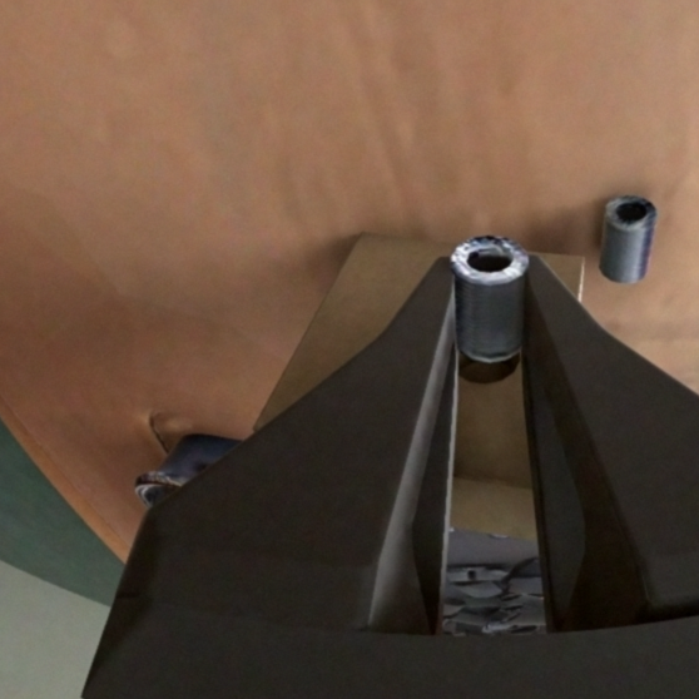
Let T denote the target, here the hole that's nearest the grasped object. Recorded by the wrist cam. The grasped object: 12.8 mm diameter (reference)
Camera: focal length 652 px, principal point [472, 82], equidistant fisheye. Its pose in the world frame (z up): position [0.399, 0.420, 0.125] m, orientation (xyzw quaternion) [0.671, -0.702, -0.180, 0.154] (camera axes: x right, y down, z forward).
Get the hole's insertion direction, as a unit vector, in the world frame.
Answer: [-1.00, 0.00, 0.00]

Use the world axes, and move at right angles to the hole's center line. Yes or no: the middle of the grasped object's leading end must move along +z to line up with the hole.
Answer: No

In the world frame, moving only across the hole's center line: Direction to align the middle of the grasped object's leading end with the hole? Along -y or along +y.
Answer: +y

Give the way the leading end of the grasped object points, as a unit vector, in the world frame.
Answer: [-1.00, 0.03, 0.08]

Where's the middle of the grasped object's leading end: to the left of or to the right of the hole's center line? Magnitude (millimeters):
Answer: Right, 1.1 mm

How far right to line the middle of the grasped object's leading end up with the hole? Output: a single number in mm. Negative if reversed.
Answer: -1.1

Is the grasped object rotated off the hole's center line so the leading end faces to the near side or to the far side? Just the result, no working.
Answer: Near side

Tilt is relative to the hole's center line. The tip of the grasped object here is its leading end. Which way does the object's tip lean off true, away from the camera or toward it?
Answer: Toward

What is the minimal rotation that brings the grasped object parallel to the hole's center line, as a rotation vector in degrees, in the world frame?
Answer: [0, -4, 2]

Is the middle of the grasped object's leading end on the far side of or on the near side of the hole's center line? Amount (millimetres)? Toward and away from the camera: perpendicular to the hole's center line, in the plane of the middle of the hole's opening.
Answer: Near side, 9.0 mm

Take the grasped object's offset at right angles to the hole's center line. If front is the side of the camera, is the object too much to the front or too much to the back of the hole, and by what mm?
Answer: Too much to the front, 9.0 mm.

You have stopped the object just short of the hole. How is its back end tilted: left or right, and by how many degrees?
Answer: Right, 2°

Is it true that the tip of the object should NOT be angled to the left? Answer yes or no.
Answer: yes
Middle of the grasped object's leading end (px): [489, 338]
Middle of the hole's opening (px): [484, 355]
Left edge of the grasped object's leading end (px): [452, 339]
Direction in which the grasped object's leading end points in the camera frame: [0.02, 0.92, 0.39]
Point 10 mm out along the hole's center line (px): [482, 323]
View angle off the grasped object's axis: 44°
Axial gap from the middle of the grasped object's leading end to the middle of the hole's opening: 16.1 mm
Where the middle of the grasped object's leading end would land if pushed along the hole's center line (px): [492, 390]
